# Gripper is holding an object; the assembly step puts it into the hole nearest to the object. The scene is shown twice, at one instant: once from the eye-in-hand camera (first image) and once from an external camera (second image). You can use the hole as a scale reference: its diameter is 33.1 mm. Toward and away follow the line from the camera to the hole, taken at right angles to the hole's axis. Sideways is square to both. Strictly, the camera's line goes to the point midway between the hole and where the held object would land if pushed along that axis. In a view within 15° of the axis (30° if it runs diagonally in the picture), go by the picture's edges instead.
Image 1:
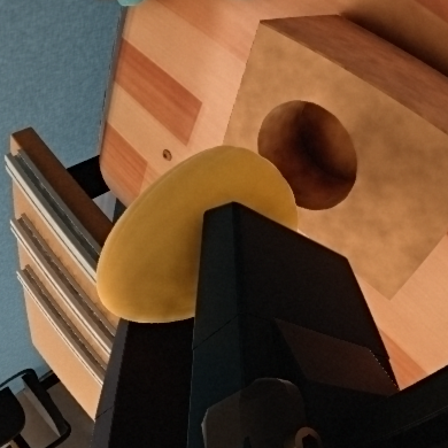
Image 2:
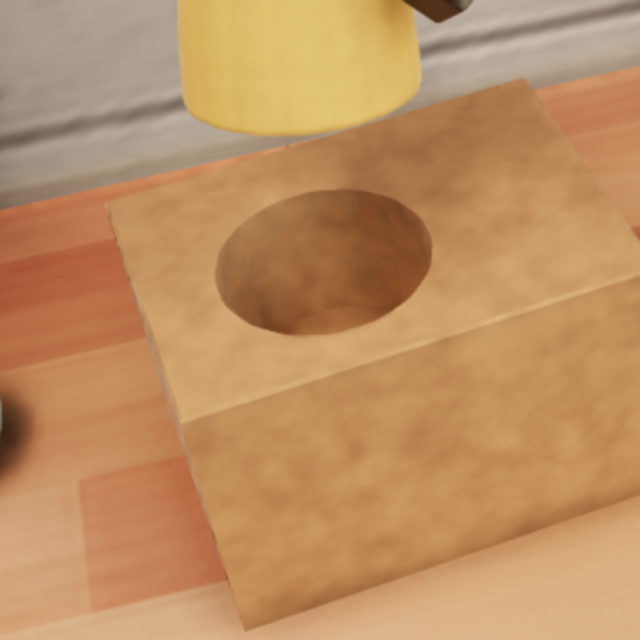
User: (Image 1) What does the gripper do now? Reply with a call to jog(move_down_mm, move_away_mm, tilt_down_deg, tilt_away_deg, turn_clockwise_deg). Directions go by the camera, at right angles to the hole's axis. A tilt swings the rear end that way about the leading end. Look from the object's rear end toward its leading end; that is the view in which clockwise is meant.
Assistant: jog(-2.6, -1.9, 0, 14, 0)
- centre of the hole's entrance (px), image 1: [304, 157]
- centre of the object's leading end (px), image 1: [234, 212]
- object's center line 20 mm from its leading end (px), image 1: [186, 244]
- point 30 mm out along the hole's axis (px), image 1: [239, 196]
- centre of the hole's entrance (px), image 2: [323, 259]
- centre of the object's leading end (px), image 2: [303, 90]
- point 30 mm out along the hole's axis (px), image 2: [290, 96]
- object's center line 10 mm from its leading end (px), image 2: [295, 20]
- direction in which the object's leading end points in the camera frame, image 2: [0.07, 0.85, 0.53]
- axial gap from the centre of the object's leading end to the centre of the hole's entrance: 32.3 mm
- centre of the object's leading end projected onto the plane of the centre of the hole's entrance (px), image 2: [338, 267]
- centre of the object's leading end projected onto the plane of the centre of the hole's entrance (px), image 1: [304, 167]

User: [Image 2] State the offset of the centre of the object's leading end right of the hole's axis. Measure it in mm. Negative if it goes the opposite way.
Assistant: +1.9

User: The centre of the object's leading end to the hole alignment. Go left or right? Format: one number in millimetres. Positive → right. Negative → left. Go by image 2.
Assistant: -1.9

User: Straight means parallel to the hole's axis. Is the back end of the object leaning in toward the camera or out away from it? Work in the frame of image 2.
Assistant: away

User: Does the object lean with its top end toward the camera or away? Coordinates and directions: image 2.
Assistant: away
